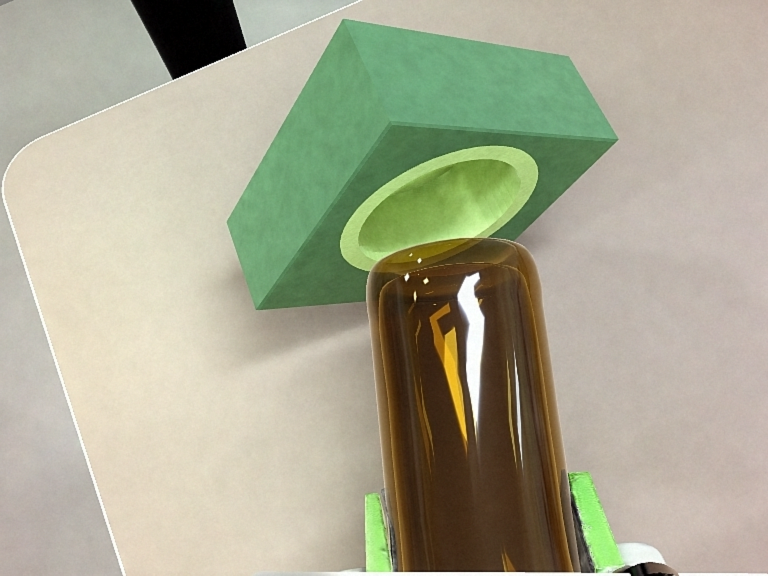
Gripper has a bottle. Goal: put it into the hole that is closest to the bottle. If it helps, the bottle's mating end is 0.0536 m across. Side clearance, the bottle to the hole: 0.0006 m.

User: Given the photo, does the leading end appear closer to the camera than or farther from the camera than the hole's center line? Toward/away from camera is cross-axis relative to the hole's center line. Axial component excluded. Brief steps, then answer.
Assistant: Leading end at [448, 258], hole at [440, 214]
Gap along the axis ≈ 14.2 mm
Pushed straight in, it lands at [431, 221]
Its miss has a component of 2.6 px farther from the camera
Scale that way ≈ 1.42 px/mm
Offset = 2.6 / 1.42 = 1.8 mm
=> Farther
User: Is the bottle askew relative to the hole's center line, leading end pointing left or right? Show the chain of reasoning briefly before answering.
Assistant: Leading end at [448, 258]
50 mm back along its center line: [468, 421]
If it were straight, that would be at [515, 405]
The difference has a component of 50.7 px left
At about 3.45 px/mm, that's 50.7 / 3.45 = 14.7 mm
Its tail end leans asin(14.7 / 50) = 17° that way, so its leading end points right
=> Right
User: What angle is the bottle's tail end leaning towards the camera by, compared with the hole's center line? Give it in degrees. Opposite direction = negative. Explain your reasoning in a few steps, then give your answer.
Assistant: If it were straight, the bottle would be seen about 66° from end-on
It's seen about 74° from end-on
Its tail end leans 74 - 66 = 8° farther from the camera, so its leading end points closer to the camera
=> -8
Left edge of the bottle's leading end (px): [372, 270]
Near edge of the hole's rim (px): [422, 175]
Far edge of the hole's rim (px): [454, 247]
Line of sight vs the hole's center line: 63 deg
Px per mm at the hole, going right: 3.2
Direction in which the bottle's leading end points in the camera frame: [-0.10, -0.96, 0.24]
